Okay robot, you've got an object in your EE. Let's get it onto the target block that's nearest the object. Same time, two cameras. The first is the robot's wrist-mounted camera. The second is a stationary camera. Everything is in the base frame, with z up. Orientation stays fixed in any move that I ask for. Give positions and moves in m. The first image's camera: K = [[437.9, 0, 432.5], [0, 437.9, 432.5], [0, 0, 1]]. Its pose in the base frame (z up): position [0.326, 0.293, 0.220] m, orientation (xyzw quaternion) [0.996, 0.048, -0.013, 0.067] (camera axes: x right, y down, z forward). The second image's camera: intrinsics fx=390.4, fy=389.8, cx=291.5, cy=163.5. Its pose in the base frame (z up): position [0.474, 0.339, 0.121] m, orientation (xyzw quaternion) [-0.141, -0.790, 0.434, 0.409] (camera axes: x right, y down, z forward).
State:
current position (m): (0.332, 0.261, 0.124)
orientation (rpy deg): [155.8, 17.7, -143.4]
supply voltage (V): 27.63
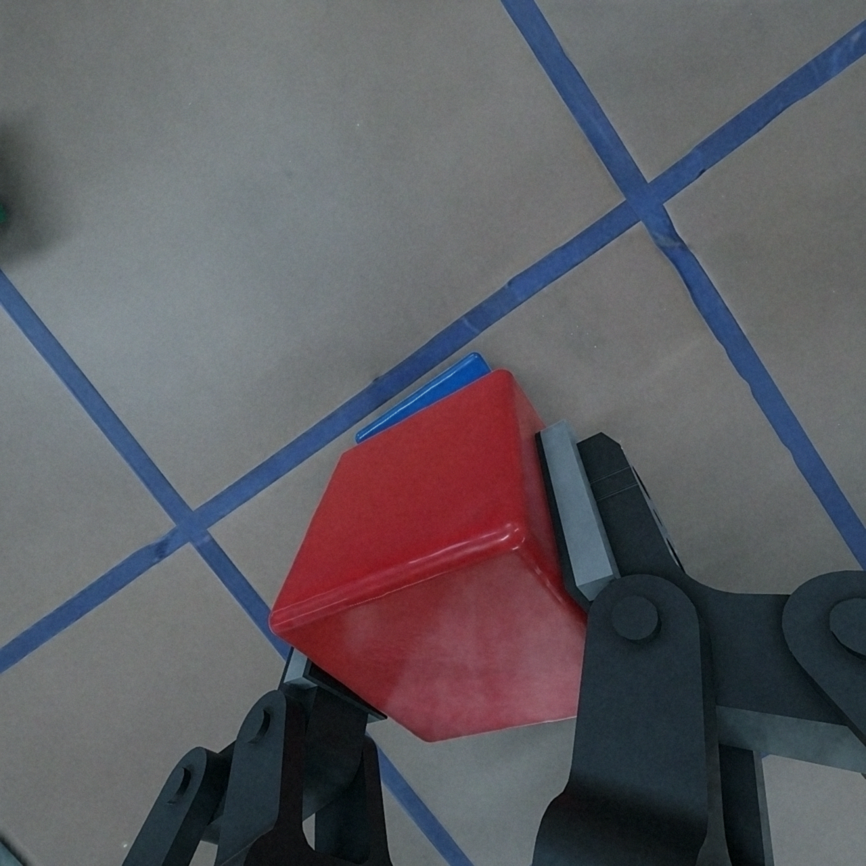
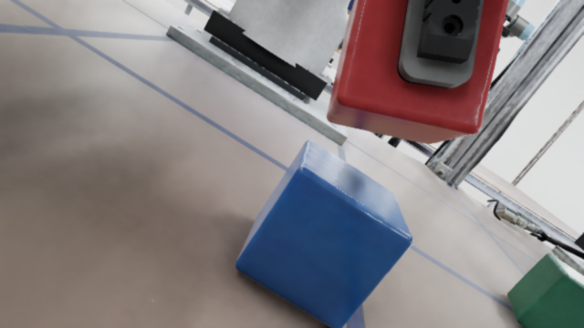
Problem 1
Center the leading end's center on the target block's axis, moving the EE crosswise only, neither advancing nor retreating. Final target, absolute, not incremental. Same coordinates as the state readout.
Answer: (0.330, 0.261, 0.124)

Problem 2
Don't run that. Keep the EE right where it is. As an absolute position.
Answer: (0.332, 0.261, 0.124)
